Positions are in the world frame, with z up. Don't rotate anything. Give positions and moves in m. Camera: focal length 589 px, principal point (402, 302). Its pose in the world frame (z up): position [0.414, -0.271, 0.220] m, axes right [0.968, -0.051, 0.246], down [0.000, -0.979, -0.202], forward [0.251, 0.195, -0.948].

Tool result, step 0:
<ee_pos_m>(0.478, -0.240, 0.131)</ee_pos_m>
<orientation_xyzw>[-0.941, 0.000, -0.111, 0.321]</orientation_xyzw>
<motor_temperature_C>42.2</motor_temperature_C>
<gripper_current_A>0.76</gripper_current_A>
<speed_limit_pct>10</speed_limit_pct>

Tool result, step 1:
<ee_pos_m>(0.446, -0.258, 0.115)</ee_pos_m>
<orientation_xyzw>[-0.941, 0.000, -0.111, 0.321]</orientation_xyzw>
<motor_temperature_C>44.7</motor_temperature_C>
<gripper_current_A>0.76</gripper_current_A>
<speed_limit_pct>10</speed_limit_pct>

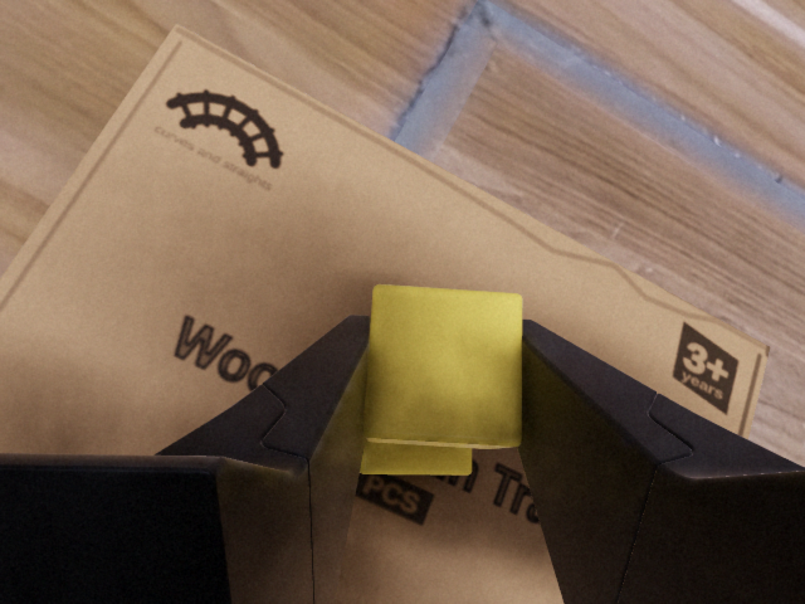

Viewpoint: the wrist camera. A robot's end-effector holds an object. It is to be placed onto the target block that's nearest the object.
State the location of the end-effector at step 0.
(0.478, -0.240, 0.131)
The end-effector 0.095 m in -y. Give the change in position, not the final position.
(0.000, -0.095, 0.000)
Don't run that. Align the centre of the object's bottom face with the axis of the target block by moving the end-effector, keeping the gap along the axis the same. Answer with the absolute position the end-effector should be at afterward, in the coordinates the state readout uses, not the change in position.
(0.446, -0.264, 0.115)
